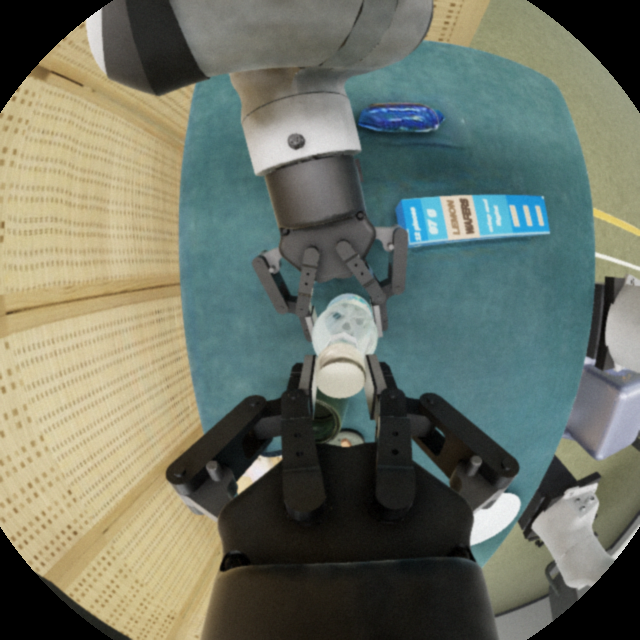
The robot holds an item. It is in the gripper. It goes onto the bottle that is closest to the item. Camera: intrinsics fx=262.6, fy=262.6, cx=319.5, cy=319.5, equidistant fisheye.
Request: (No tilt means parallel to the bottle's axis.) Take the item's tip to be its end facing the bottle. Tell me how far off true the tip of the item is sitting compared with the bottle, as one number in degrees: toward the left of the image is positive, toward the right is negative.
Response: 9°
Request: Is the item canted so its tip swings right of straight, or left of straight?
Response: Left
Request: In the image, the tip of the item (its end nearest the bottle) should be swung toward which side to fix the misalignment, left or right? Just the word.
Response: right
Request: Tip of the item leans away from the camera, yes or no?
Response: No
